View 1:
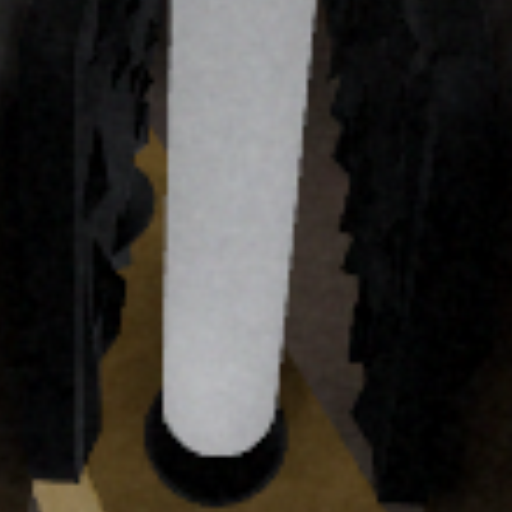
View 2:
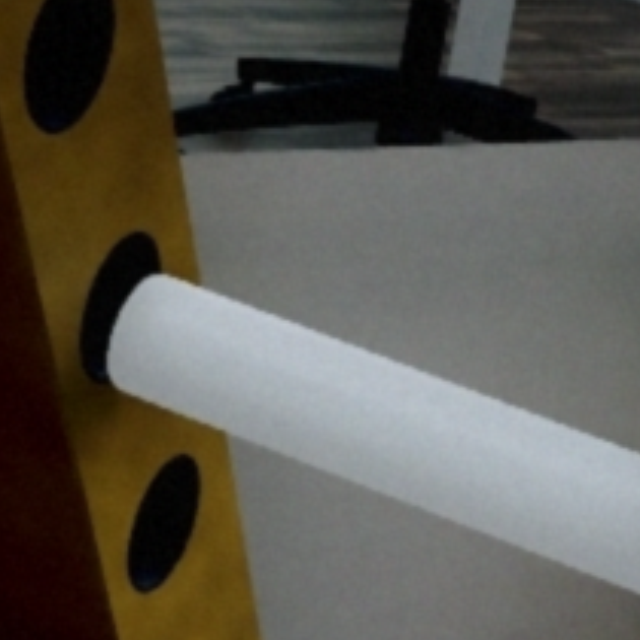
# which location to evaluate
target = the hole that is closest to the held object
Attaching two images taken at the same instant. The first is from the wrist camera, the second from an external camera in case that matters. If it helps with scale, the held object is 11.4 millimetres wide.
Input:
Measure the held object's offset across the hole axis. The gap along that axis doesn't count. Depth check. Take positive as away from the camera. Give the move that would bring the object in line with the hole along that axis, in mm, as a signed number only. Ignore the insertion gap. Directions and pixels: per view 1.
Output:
-1.6
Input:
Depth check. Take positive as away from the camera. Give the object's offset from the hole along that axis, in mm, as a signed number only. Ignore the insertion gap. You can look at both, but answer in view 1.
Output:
+1.6
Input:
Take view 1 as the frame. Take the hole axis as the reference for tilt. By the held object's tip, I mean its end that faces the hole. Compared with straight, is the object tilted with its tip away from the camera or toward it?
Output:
It's tilted with its tip toward the camera.
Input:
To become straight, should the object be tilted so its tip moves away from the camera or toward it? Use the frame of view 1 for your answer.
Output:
It should be tilted so its tip moves away from the camera.
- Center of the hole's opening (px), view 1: (216, 431)
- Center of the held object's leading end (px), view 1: (218, 406)
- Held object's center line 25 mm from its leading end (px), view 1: (228, 239)
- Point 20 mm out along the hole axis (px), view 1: (223, 317)
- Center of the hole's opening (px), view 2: (121, 307)
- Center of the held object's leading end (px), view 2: (135, 329)
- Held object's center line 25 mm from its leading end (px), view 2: (375, 422)
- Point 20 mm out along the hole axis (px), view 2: (314, 366)
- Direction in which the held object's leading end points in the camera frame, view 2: [-0.90, -0.32, 0.30]
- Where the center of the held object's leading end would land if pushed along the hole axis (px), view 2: (118, 324)
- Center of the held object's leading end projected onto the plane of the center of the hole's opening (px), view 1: (218, 416)
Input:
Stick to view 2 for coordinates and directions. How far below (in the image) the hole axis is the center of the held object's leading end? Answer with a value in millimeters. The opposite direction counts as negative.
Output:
+1.6
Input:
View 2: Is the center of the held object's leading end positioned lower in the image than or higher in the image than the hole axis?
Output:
Lower
